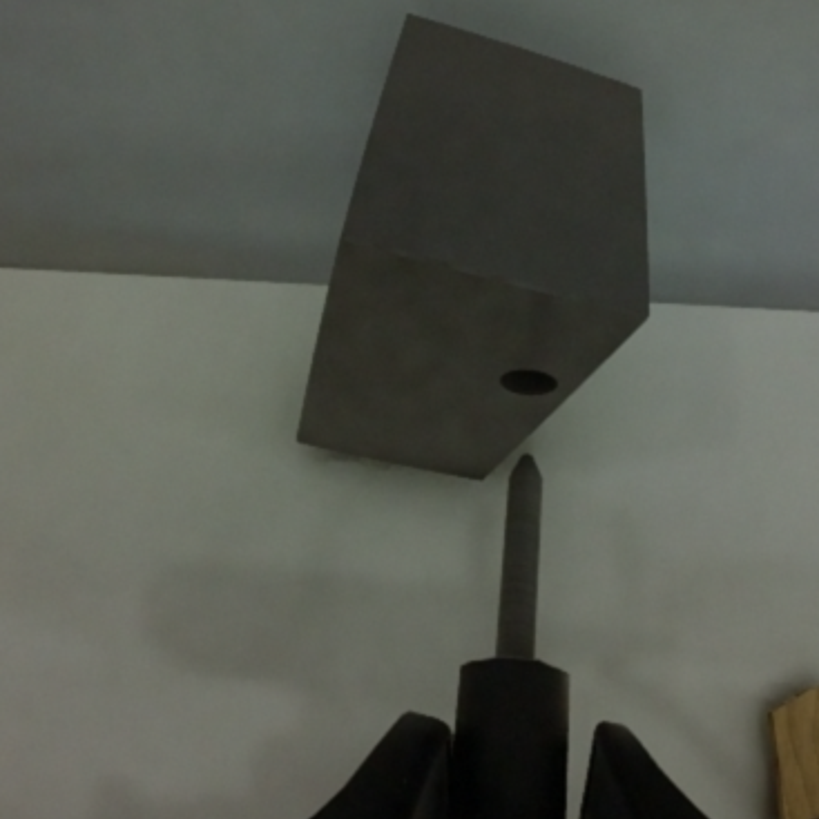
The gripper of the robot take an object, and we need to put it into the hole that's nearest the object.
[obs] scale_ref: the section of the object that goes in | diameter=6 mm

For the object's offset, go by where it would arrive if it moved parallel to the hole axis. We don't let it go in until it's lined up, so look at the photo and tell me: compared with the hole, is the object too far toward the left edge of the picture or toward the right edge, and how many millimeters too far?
Toward the right edge, 0.7 mm

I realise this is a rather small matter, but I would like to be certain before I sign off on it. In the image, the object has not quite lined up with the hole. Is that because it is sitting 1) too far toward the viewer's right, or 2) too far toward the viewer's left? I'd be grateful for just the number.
1

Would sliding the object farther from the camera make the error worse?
Yes

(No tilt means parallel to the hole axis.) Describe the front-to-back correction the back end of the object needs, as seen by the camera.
Leaning away from the camera

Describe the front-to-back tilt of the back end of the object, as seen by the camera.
Leaning toward the camera
